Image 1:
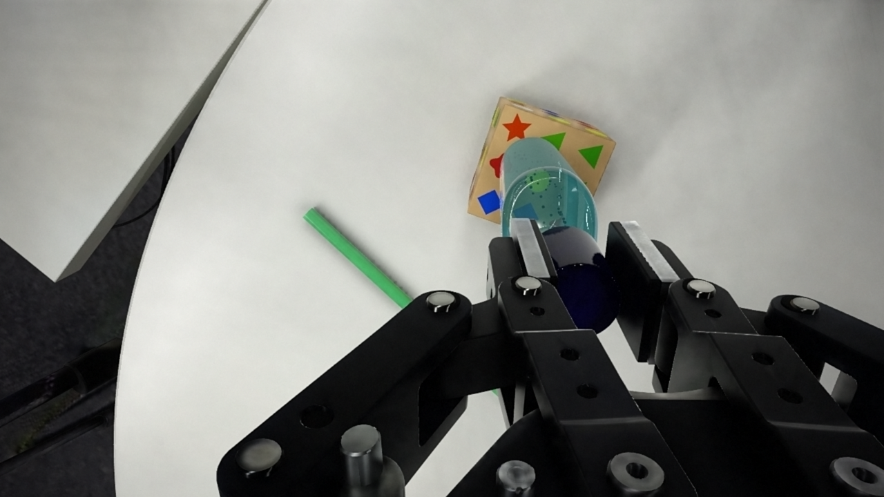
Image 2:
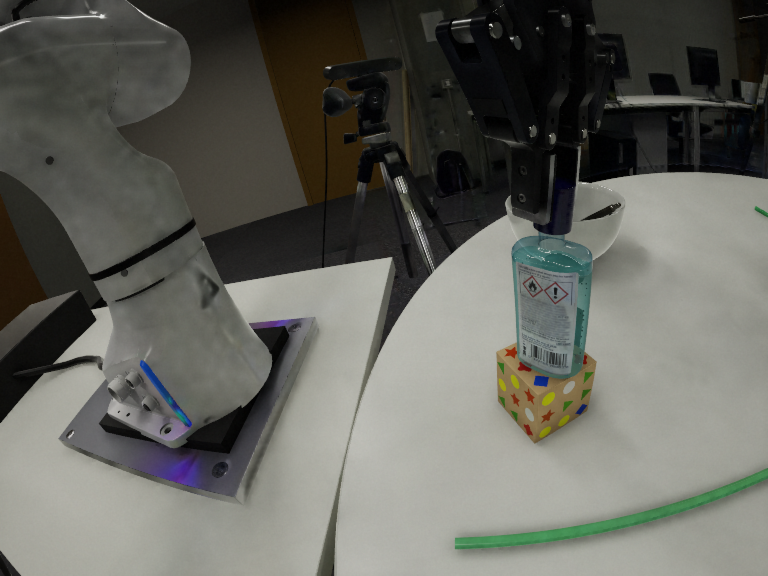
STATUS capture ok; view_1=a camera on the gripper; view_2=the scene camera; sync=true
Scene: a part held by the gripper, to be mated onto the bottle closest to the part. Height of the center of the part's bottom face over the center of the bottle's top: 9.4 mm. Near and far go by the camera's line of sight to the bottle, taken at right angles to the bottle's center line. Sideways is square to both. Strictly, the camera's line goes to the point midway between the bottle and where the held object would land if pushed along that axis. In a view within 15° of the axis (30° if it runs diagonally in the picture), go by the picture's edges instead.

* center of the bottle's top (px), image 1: (552, 251)
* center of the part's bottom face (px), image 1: (562, 259)
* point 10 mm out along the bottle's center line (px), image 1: (555, 262)
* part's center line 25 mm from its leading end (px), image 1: (576, 301)
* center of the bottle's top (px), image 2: (552, 243)
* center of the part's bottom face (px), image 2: (552, 226)
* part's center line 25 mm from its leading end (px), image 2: (555, 184)
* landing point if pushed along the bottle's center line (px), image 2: (553, 242)
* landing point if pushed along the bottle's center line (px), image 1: (559, 249)

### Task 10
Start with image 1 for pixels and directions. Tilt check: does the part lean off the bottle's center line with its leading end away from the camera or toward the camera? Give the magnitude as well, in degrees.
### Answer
toward, 6.7°

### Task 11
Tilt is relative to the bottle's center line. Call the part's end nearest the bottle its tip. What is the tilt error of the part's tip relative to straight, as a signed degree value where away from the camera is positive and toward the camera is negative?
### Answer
-6.7°

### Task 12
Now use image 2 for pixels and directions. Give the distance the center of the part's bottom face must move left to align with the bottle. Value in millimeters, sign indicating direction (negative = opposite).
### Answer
0.5

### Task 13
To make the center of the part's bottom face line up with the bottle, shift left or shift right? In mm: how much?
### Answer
left, 0.5 mm
